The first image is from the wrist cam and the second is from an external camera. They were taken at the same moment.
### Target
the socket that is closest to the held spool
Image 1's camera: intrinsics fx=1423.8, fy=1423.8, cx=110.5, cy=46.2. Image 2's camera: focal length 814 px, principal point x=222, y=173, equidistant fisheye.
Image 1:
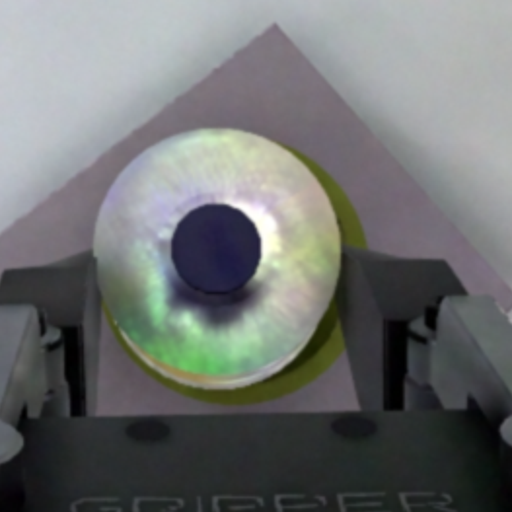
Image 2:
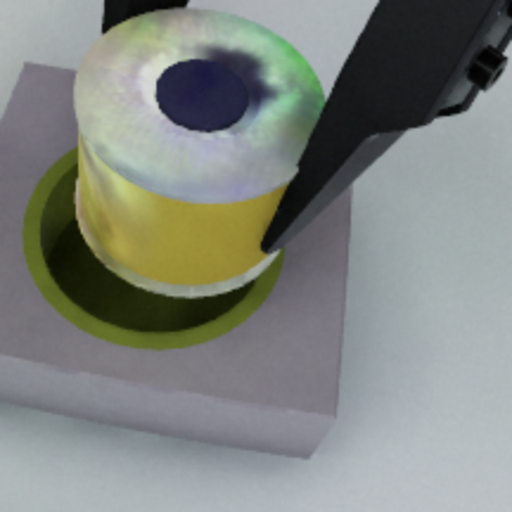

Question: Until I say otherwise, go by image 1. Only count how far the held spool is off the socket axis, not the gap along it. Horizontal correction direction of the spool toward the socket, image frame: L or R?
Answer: R
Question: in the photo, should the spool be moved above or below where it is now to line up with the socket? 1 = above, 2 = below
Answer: 1
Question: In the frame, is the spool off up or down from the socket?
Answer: down
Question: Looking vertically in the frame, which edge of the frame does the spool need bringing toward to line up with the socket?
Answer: The top edge
